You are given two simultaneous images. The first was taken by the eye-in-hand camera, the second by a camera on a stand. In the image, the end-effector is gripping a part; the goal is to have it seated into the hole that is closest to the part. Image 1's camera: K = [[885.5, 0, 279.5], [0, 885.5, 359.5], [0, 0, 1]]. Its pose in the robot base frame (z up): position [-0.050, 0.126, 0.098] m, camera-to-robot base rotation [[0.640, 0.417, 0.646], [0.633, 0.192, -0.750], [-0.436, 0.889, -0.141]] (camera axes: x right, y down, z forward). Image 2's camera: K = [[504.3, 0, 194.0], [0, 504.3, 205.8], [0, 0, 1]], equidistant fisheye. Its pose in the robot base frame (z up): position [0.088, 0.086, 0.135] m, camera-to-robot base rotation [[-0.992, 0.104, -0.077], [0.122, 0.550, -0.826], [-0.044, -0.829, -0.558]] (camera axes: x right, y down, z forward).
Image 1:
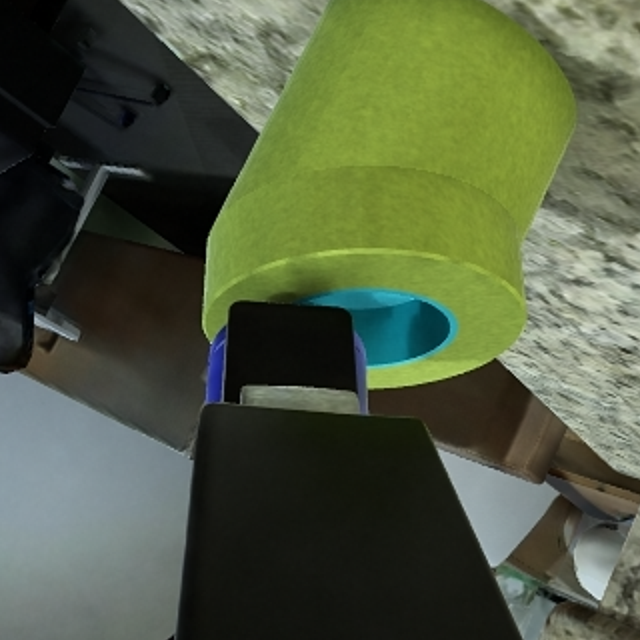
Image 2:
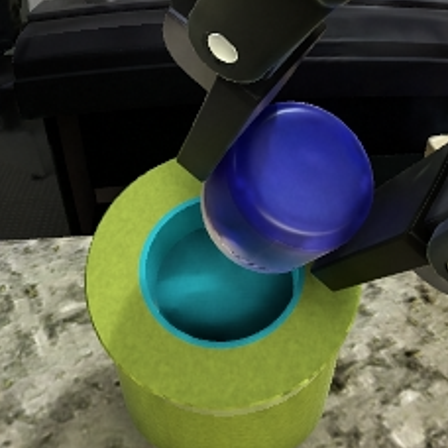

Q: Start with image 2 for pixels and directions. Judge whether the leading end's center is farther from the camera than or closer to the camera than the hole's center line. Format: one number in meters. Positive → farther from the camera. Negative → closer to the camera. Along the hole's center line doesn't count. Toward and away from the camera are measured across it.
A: 0.0111

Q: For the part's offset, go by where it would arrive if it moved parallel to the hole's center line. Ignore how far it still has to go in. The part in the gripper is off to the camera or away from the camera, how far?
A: Away from the camera, 11.1 mm.

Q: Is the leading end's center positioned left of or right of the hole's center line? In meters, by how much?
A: 0.0107 m right

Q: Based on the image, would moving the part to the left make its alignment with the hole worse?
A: No

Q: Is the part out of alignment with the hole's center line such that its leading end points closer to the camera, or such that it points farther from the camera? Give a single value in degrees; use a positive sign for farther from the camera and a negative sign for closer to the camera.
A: 11
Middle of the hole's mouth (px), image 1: (362, 332)
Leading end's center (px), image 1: (287, 360)
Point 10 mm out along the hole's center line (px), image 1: (362, 377)
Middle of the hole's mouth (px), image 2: (221, 266)
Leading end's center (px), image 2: (267, 205)
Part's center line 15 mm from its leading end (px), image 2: (292, 183)
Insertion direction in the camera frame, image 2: [0.10, 0.47, 0.88]
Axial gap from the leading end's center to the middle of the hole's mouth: 0.0080 m
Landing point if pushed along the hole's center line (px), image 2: (266, 221)
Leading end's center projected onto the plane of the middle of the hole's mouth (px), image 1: (288, 323)
